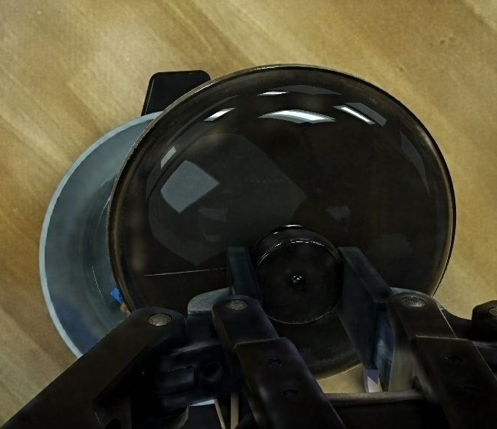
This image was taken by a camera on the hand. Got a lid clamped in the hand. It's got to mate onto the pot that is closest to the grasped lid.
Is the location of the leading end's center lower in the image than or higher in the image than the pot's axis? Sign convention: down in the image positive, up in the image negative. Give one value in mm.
-7
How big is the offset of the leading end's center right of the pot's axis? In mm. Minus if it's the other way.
34
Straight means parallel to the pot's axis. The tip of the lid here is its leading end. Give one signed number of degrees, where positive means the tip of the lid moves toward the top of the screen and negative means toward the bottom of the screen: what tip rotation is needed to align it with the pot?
-23
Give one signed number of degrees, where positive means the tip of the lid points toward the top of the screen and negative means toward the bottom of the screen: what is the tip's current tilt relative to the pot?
23
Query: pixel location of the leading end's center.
(279, 239)
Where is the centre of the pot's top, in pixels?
(188, 256)
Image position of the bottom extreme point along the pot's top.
(187, 408)
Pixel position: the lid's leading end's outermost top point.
(292, 61)
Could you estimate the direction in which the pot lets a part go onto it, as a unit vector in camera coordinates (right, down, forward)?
[-0.01, 0.03, 1.00]
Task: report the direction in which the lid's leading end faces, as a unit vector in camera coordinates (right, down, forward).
[-0.03, -0.37, 0.93]
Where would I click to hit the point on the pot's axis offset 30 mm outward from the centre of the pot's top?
(185, 260)
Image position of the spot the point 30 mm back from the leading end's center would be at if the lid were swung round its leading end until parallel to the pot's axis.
(293, 241)
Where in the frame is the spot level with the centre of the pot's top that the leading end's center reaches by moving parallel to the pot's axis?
(270, 238)
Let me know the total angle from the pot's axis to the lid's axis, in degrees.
24°
